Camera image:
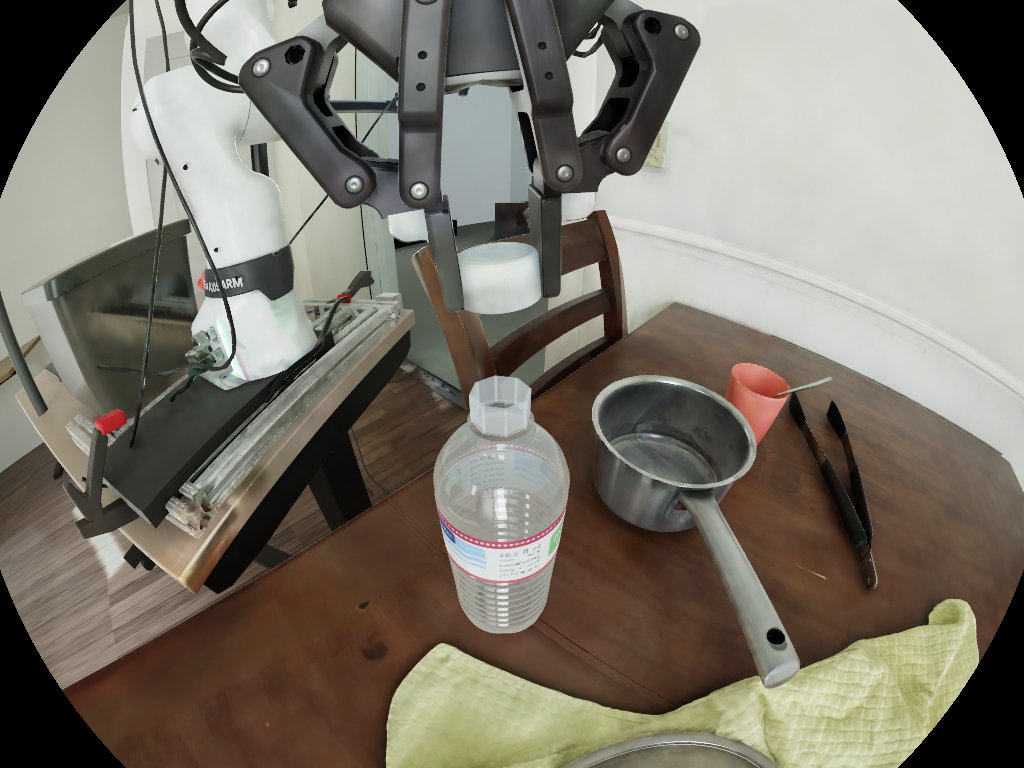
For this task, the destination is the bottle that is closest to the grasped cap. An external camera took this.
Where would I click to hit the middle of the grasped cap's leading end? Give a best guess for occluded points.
(499, 296)
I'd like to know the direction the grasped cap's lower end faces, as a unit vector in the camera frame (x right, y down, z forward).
[0.08, 0.80, 0.59]
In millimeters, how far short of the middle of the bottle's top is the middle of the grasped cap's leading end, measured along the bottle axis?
36.7 mm
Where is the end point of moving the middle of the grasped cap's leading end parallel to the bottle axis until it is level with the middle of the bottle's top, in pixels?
(500, 382)
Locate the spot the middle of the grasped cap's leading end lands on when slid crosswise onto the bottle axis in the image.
(500, 303)
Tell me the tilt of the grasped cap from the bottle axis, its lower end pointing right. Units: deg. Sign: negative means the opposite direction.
6
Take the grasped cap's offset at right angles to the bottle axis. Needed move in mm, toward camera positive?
7.0 mm
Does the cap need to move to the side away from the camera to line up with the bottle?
No
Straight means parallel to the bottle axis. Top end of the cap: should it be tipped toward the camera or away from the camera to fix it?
away
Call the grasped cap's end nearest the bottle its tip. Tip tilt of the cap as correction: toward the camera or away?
As correction, the tip should be tilted 3° toward the camera.
